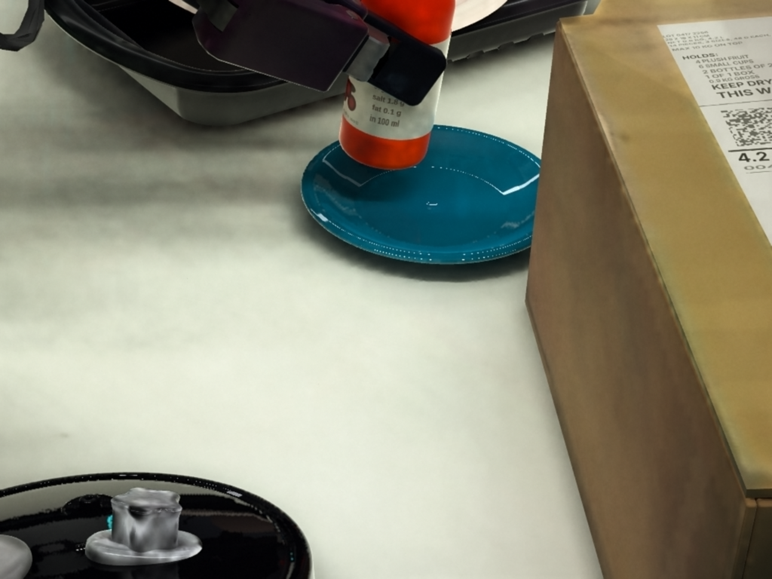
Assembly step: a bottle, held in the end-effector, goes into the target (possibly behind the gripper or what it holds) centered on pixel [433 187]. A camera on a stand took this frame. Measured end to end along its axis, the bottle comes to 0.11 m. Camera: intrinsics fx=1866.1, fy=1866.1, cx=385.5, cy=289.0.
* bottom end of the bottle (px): (382, 150)
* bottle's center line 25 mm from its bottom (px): (392, 91)
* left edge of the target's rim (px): (315, 179)
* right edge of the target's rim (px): (551, 195)
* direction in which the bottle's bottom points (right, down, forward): [-0.16, 0.83, 0.54]
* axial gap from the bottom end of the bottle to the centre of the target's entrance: 8.0 mm
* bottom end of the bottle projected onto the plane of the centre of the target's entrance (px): (381, 169)
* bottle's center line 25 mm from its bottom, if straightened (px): (385, 91)
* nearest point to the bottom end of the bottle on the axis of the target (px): (434, 168)
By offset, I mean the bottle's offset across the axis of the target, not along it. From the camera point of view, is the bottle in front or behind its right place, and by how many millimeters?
Behind, 10.5 mm
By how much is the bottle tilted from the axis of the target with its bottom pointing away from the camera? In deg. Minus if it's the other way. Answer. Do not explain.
-1
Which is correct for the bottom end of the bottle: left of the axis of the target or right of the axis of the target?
left
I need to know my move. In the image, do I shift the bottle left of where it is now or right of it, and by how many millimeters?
Right of it, 20.0 mm
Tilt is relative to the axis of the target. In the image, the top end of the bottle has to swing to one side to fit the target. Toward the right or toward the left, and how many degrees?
Toward the left, 6°
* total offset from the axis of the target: 22.6 mm
